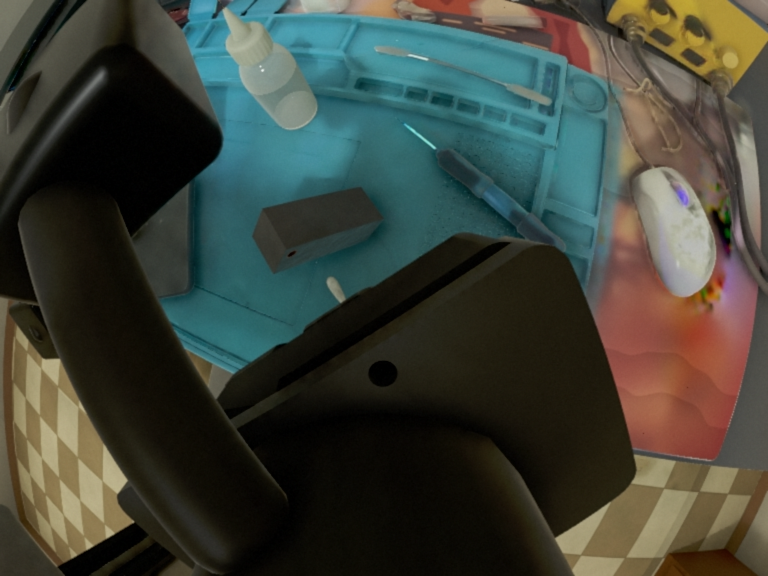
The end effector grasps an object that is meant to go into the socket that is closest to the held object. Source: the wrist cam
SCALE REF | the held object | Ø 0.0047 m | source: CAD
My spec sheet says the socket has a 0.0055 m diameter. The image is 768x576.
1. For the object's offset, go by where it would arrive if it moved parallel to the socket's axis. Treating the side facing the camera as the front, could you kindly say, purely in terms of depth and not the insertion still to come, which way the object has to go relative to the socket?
Toward the back
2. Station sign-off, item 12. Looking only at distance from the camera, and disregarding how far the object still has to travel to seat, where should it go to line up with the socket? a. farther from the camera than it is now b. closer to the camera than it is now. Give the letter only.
a
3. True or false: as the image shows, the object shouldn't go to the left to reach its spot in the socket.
False
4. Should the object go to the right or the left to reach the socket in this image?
The left
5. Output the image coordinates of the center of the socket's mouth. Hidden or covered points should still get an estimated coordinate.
(291,253)
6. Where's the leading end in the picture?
(328,277)
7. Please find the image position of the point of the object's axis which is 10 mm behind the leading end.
(340,296)
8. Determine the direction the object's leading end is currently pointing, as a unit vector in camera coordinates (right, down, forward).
[-0.53, -0.84, 0.15]
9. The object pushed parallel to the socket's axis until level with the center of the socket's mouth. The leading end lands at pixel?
(302,235)
